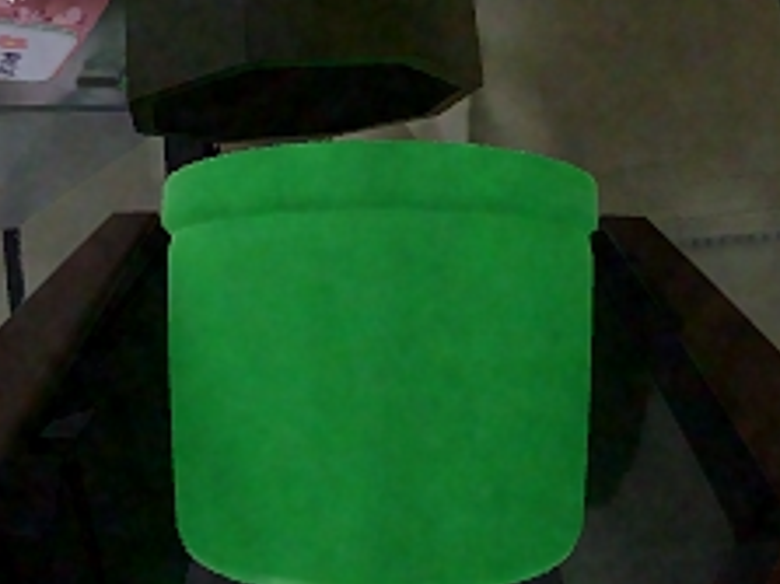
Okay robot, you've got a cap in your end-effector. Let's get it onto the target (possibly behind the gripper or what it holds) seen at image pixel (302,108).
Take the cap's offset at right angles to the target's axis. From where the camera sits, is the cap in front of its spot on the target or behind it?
behind
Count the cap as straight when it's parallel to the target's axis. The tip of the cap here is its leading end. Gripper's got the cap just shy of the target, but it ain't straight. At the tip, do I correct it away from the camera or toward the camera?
Toward
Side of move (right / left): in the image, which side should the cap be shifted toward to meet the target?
Left
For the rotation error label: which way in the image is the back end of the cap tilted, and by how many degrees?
Left, 6°
